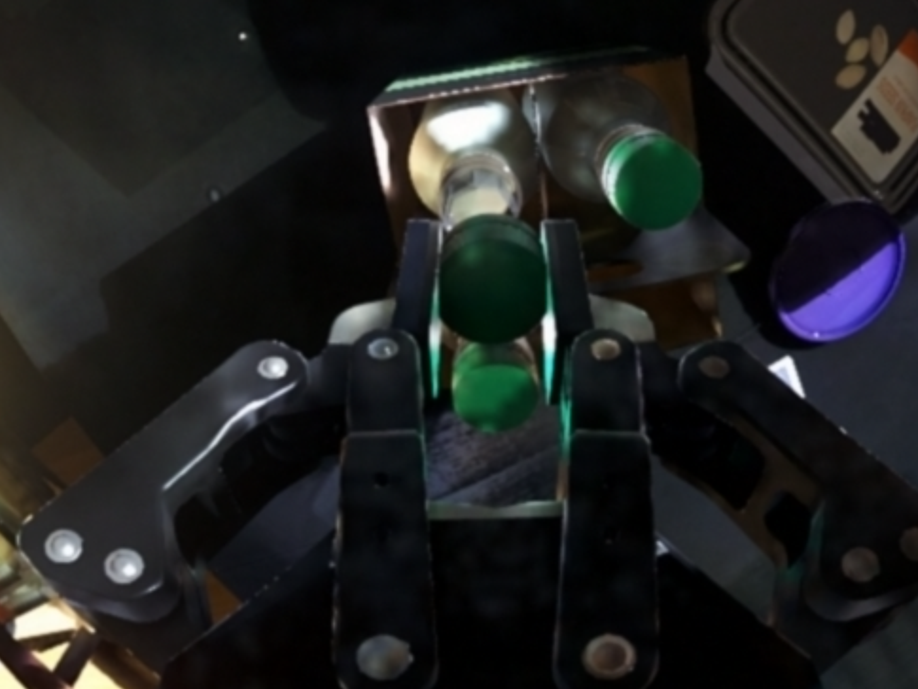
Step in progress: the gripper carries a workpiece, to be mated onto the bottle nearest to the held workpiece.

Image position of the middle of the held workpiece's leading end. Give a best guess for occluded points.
[491, 262]
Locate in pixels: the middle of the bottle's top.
[480, 218]
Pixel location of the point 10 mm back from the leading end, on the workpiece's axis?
[491, 281]
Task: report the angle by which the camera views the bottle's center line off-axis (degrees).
18.0
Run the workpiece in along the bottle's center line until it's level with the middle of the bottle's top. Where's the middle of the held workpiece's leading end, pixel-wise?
[487, 223]
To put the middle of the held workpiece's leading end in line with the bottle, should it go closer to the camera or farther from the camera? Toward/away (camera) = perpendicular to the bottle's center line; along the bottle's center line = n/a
Closer
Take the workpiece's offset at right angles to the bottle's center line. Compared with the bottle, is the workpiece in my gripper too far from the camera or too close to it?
It's too far from the camera.
